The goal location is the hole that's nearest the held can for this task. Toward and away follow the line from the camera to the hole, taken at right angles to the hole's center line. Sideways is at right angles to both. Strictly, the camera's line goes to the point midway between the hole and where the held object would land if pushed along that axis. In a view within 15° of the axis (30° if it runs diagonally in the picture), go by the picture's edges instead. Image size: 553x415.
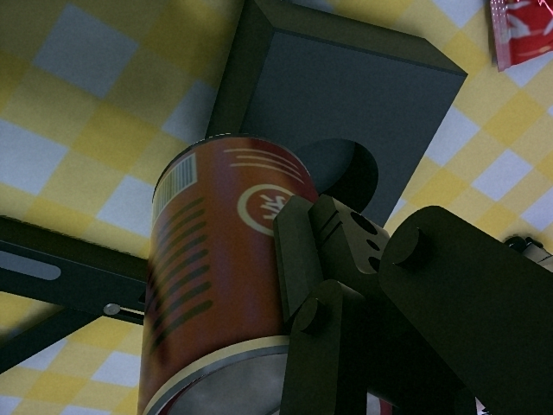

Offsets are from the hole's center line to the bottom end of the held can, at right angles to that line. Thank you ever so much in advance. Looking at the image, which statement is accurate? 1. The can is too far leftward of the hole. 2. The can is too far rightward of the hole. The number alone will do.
1

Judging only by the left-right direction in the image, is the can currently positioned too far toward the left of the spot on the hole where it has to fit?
Yes

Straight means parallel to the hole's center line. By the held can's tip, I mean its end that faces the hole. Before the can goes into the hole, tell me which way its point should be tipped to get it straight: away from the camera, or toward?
Toward

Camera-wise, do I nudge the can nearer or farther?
farther

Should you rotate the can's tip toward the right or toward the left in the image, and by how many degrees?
Toward the left, 4°

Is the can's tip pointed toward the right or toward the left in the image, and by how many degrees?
Toward the right, 4°
